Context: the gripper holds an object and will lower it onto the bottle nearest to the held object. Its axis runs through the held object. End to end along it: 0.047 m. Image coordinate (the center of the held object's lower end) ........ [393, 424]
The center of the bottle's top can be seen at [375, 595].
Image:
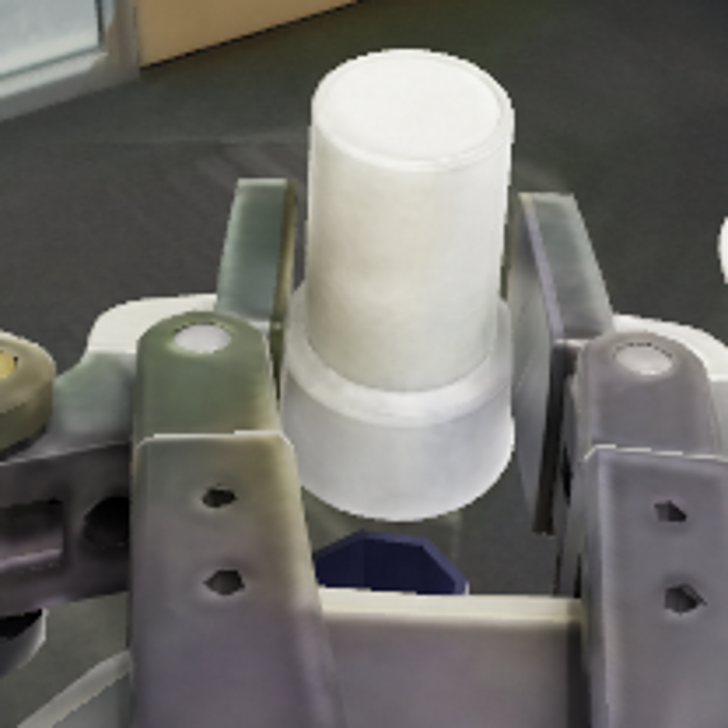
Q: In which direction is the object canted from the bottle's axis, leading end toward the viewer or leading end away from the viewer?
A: Away

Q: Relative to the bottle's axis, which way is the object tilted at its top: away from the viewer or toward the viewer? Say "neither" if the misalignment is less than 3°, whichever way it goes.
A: Toward

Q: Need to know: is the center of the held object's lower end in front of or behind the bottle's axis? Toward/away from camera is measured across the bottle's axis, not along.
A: Behind

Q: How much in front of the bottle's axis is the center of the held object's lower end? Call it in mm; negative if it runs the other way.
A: -1.6

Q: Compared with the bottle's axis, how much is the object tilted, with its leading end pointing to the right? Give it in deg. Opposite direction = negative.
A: -4

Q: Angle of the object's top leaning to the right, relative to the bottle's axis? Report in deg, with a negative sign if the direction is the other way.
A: 4

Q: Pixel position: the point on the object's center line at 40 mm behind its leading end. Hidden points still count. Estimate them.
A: [411, 155]

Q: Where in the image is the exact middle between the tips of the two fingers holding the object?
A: [401, 259]

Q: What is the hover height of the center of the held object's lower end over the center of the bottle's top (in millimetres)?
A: 24.0 mm

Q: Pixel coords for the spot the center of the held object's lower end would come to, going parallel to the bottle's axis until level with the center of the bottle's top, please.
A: [398, 584]

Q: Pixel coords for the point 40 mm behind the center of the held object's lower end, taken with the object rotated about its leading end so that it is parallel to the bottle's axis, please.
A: [384, 125]
